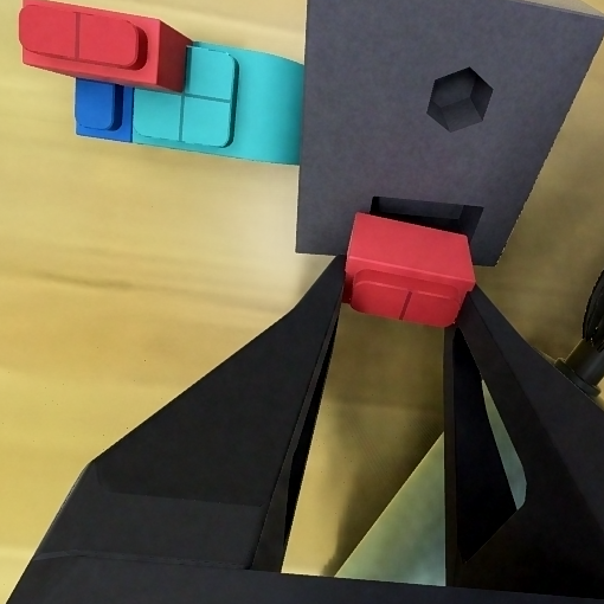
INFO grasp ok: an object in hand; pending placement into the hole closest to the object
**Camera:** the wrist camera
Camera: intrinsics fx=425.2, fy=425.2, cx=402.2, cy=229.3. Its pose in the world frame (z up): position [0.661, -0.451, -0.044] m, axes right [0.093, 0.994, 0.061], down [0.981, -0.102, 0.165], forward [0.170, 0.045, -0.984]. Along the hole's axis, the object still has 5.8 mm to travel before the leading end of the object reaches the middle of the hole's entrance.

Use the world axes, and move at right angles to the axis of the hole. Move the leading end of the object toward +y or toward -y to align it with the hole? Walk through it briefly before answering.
Move to the right ≈ 6.2 mm, along [-0.09, 0.99, 0.06]
Move away from the viewer ≈ -1.8 mm, along [0.85, 0.11, -0.52]
y: 6.2 × 0.99 + -1.8 × 0.11 = 5.9 mm
=> +y
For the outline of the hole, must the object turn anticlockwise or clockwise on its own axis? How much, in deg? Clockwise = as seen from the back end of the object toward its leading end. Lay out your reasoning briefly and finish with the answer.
Across its leading end, its midline runs from [351, 234] to [458, 256]
Matched to the hole, that would run from [350, 236] to [459, 254]
So it's rolled about 3° clockwise
=> Anticlockwise, 3°
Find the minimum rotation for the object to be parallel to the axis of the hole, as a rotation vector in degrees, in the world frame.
[-5, 6, 3]
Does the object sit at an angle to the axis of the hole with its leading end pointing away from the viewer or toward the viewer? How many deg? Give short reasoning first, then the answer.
Leading end at [406, 245]
20 mm back along its center line: [405, 294]
If it were straight, that would be at [414, 300]
The difference has a component of 6.0 px toward the viewer
At about 2.61 px/mm, that's 6.0 / 2.61 = 2.3 mm
Its back end leans asin(2.3 / 20) = 7° that way, so its leading end points away from the viewer
=> Away, 7°
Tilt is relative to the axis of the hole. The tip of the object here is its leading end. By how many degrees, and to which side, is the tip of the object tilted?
5° to the right
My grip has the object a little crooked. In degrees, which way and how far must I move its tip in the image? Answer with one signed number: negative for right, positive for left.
5°
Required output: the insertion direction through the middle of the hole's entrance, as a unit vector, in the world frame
[-0.52, 0.00, -0.85]
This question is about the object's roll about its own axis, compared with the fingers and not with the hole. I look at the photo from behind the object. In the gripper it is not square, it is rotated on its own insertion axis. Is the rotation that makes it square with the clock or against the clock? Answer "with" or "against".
against
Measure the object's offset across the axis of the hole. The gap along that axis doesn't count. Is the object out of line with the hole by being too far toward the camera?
No
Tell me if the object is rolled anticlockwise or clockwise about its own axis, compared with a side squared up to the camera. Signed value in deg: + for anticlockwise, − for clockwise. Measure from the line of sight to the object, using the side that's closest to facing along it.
-14
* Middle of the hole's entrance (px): [423, 223]
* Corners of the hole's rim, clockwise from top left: [372, 195], [484, 206], [468, 248], [364, 240]
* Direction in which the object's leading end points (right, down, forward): [0.01, -0.58, 0.82]
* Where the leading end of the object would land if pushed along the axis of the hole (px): [403, 232]
